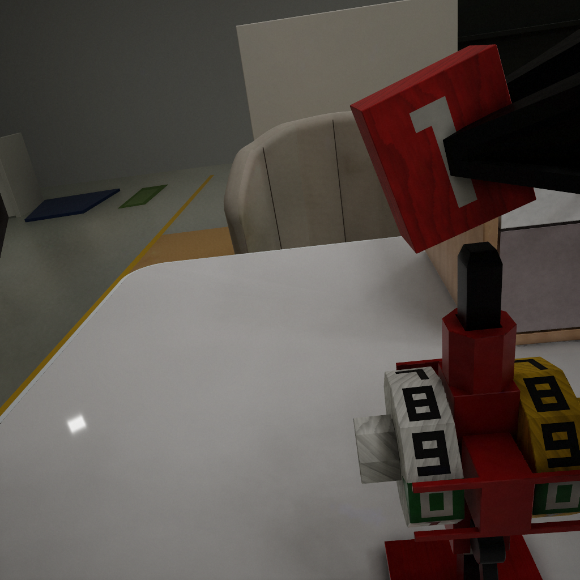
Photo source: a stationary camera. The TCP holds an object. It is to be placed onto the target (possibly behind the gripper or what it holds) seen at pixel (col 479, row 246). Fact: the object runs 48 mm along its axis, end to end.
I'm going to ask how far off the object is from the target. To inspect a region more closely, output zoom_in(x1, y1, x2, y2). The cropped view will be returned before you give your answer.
zoom_in(360, 100, 570, 310)
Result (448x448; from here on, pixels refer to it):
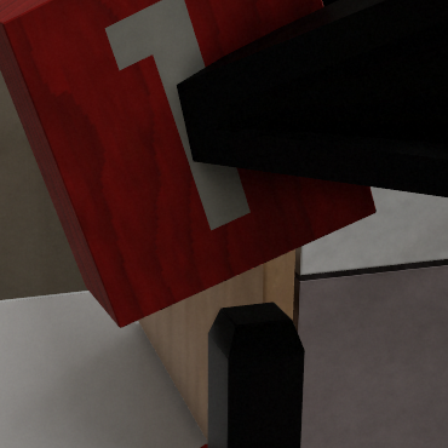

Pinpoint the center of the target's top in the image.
(254, 312)

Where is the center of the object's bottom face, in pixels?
(222, 253)

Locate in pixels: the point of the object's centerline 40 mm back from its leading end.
(140, 6)

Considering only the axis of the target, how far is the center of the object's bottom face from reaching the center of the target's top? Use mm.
11.9 mm

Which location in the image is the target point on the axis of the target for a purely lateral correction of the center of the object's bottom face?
(256, 242)

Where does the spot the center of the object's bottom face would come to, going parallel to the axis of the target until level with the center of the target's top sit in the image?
(221, 324)

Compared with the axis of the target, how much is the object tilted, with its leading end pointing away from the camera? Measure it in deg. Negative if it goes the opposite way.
8

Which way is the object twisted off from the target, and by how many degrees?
Counterclockwise, 10°

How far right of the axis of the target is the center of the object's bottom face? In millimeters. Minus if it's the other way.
-4.9

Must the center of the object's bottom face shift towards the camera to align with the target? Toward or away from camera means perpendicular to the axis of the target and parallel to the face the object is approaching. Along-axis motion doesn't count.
No

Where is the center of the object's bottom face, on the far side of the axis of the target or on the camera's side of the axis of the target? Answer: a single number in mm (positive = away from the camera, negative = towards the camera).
-5.2

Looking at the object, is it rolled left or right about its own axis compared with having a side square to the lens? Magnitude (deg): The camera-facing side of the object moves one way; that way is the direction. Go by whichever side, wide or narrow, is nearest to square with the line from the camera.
Right, 15°

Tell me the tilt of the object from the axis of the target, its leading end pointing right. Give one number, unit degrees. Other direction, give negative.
16

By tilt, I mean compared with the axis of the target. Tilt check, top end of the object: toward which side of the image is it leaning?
Left

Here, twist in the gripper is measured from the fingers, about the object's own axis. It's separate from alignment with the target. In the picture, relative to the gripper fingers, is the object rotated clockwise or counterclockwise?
It's rotated counterclockwise.

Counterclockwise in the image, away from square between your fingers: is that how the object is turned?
Yes
